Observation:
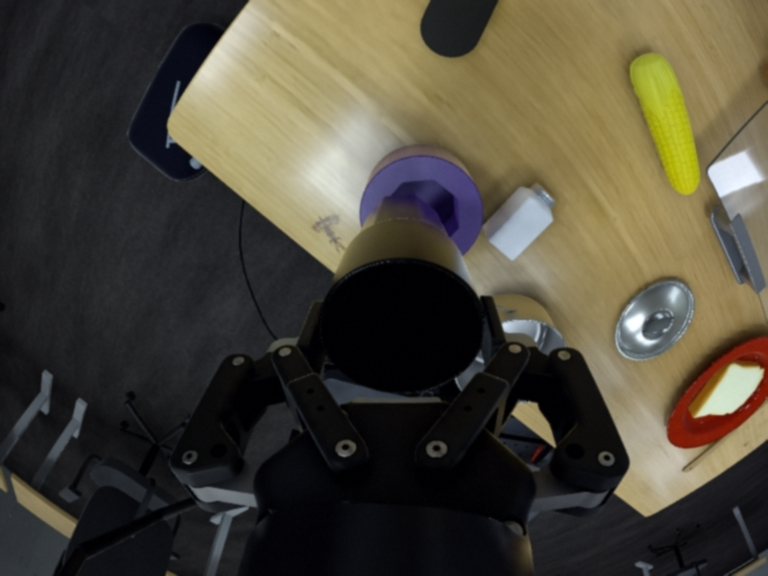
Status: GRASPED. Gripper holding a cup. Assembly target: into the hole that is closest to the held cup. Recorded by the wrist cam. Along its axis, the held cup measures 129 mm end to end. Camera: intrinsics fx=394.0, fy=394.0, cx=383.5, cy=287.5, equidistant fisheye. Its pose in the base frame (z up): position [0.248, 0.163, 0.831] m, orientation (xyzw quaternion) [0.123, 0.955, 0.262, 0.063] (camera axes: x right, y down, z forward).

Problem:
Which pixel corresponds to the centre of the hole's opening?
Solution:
[421, 216]
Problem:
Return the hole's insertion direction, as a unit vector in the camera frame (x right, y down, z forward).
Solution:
[0.06, -0.52, 0.85]
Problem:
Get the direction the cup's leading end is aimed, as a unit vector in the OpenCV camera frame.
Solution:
[0.04, -0.51, 0.86]
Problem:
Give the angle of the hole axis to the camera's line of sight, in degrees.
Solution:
20.8 degrees
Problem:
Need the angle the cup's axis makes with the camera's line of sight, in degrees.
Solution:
21.6 degrees
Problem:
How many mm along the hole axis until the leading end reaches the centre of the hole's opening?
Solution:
31.8 mm
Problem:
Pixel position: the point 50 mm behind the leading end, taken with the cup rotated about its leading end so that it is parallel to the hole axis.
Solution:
[401, 257]
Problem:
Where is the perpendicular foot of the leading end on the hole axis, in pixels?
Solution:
[422, 231]
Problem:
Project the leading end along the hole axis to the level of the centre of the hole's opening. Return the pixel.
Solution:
[403, 212]
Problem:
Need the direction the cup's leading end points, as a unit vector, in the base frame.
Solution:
[0.01, 0.01, -1.00]
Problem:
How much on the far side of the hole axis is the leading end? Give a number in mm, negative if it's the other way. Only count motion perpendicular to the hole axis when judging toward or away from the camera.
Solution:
-4.1
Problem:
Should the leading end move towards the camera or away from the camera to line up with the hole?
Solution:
away
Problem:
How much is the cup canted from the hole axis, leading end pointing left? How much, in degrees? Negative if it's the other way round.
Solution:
+0.6
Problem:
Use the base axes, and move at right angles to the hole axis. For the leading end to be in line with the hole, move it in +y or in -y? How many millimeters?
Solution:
+y, 7.1 mm
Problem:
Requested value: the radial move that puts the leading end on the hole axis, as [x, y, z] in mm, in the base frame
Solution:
[-13.6, 7.1, 0.0]
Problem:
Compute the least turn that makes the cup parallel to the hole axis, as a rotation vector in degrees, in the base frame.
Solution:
[-1, 1, 0]
